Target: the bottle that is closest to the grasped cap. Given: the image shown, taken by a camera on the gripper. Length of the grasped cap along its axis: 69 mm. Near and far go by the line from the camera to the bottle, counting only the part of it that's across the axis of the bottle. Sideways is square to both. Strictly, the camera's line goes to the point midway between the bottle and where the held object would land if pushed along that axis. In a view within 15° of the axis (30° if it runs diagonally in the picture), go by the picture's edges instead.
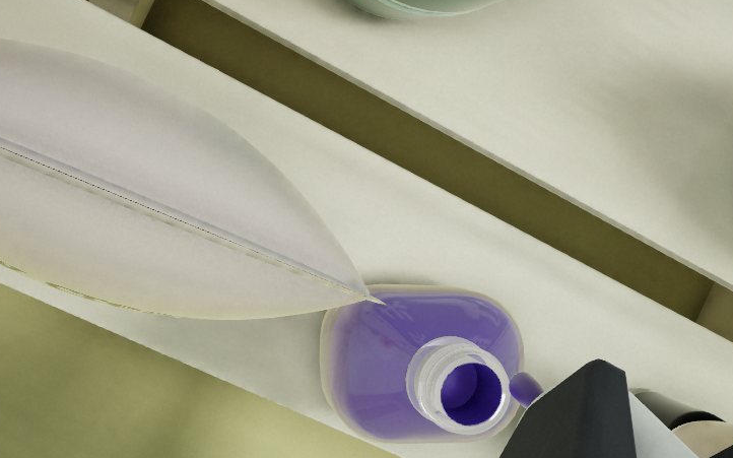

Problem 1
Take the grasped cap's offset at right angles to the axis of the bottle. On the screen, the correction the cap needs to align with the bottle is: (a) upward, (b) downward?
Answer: (b) downward
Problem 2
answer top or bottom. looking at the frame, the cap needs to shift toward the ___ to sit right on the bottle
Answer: bottom
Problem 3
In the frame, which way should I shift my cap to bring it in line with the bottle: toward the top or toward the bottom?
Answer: bottom
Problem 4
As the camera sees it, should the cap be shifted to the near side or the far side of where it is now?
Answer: the near side
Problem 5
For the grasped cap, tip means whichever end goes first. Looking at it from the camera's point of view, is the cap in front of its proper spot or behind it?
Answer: behind
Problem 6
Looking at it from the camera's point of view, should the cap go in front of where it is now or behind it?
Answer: front
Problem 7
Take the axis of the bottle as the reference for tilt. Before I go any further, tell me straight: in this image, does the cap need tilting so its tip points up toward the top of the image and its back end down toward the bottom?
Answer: No
